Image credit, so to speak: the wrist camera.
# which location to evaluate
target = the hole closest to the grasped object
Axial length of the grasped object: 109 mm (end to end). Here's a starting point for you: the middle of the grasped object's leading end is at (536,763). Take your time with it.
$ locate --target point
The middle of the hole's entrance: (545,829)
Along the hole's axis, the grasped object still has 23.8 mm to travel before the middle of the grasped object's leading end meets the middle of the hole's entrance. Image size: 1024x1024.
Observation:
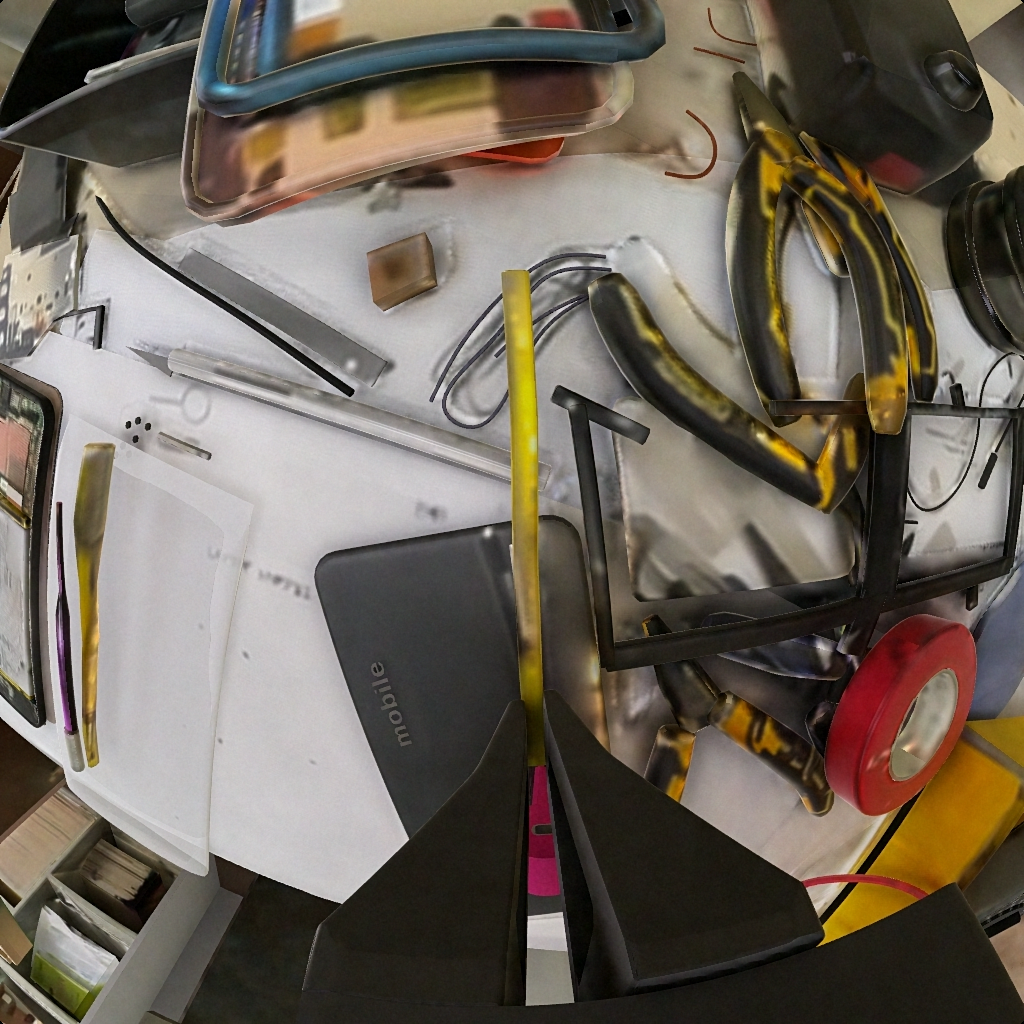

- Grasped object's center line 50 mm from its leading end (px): (529,579)
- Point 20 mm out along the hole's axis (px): (543,775)
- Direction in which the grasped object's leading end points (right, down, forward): [0.05, 0.96, 0.27]
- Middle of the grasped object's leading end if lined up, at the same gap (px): (542,764)
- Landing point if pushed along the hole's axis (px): (540,828)
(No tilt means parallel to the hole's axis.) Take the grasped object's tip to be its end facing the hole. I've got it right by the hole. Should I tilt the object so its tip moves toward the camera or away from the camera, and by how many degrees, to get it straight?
Tip toward the camera, 5.7°
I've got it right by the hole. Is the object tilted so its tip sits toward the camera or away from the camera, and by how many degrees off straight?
Tip away from the camera, 5.7°
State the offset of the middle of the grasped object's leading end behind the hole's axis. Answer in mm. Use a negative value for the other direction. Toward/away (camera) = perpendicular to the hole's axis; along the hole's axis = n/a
+0.5
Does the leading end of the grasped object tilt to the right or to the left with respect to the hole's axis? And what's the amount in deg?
Left, 1.1°
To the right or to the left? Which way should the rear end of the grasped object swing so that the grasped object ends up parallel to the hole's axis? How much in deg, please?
Left, 1.1°
